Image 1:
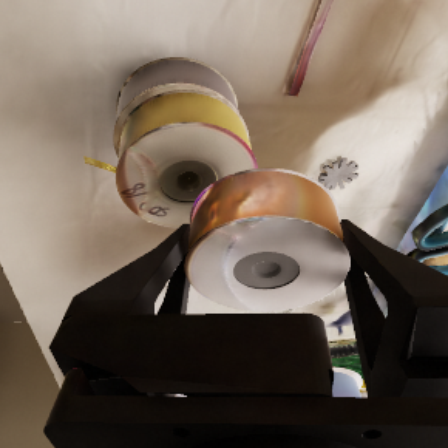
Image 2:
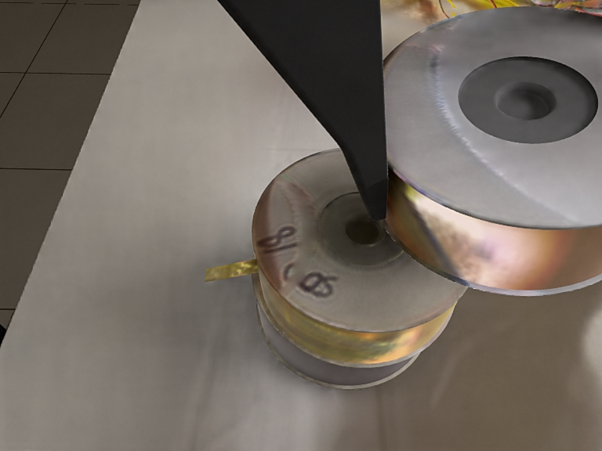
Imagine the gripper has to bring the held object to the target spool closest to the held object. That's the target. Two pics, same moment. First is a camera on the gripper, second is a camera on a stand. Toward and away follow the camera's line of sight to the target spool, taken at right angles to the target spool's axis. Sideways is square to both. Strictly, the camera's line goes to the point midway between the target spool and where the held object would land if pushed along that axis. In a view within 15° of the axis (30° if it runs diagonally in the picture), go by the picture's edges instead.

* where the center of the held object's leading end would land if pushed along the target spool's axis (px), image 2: (474, 234)
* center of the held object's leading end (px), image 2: (503, 177)
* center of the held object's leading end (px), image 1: (263, 224)
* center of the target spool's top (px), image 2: (364, 226)
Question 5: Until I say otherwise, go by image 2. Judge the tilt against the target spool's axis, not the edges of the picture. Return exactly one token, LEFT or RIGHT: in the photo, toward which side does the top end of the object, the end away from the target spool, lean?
LEFT
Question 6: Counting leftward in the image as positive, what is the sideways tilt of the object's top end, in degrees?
8°
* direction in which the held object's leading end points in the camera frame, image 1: [0.01, -0.74, 0.67]
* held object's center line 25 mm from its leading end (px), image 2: (524, 102)
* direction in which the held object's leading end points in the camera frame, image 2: [0.15, 0.58, 0.80]
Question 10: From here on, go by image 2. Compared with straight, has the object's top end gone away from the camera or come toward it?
Toward
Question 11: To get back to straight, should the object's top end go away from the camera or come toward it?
Away
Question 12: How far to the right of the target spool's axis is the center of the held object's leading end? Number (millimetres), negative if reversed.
31.5
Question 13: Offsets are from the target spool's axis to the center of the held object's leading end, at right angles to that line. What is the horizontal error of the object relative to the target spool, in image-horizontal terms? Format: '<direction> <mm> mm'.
right 31.5 mm
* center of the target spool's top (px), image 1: (189, 182)
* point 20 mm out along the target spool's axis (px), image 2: (373, 182)
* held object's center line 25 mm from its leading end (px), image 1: (266, 268)
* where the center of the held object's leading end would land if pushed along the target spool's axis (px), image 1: (253, 186)
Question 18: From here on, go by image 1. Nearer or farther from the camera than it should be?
farther
